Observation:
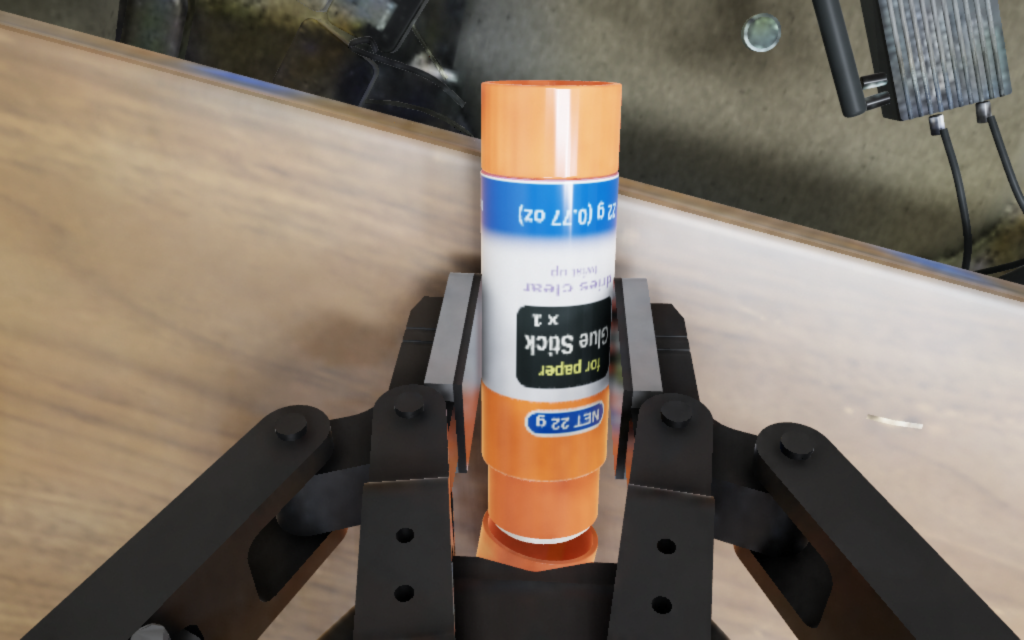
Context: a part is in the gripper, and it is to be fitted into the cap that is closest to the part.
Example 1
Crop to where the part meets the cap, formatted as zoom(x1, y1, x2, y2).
zoom(250, 90, 800, 640)
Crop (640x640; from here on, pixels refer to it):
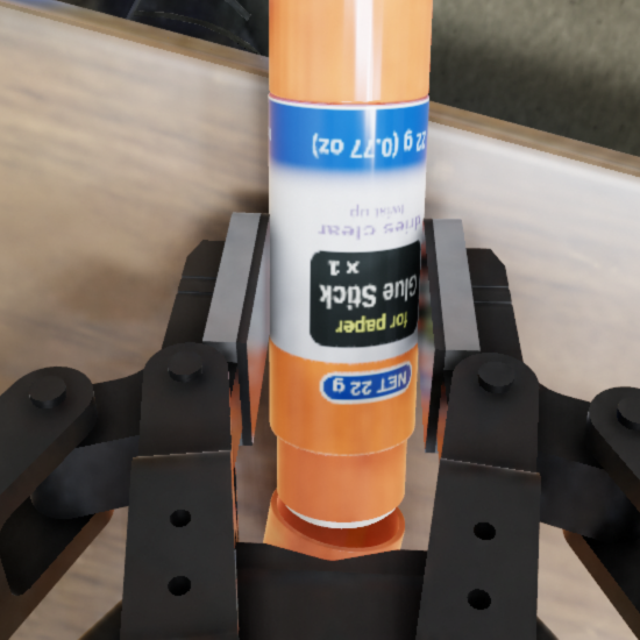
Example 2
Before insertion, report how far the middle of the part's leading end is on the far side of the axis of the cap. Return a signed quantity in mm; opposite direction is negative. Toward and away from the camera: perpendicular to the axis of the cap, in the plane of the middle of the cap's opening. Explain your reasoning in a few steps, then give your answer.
Leading end at (340, 499), cap at (338, 510)
Gap along the axis ≈ 4.9 mm
Pushed straight in, it lands at (335, 520)
Its miss has a component of 10.3 px towards the camera
Scale that way ≈ 2.68 px/mm
Offset = 10.3 / 2.68 = 3.8 mm
So: -3.8
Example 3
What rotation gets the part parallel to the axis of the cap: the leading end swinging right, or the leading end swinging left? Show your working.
Leading end at (340, 499)
50 mm back along its center line: (345, 254)
If it were straight, that would be at (391, 258)
The difference has a component of 45.9 px left
At about 5.56 px/mm, that's 45.9 / 5.56 = 8.3 mm
Its back end leans asin(8.3 / 50) = 10° that way, so its leading end points right
So: Left
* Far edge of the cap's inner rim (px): (344, 480)
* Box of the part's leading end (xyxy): [282, 470, 398, 531]
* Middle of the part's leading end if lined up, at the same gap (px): (342, 489)
